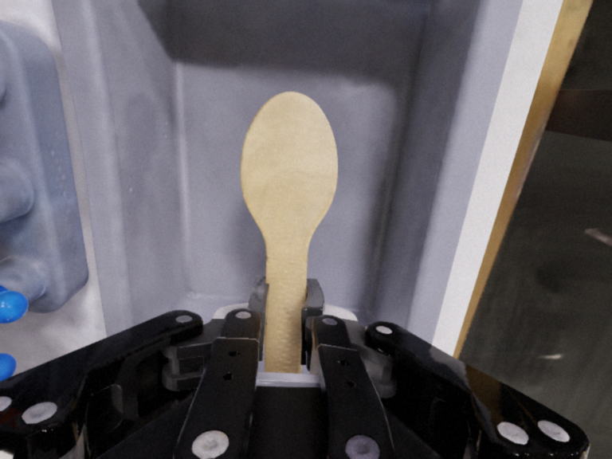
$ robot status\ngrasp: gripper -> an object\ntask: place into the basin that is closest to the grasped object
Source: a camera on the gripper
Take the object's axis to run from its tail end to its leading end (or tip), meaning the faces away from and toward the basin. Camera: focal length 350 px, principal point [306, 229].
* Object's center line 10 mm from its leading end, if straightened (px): [287, 289]
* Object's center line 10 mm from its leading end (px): [289, 285]
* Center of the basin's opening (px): [271, 203]
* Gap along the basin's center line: 20.2 mm
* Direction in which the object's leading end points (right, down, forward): [-0.04, -0.20, 0.98]
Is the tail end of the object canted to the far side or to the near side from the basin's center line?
Near side
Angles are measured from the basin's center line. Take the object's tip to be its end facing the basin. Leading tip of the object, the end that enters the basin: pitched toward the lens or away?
Away
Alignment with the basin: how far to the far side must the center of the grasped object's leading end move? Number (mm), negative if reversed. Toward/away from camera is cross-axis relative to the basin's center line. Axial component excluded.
-24.7
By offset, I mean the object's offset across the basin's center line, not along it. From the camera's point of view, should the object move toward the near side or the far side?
Toward the near side.
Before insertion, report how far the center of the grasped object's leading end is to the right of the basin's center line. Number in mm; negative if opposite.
18.2
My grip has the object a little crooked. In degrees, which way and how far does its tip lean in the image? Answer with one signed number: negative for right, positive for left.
2°
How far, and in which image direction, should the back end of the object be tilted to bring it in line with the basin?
2° to the left
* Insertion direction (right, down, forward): [0.05, -0.37, 0.93]
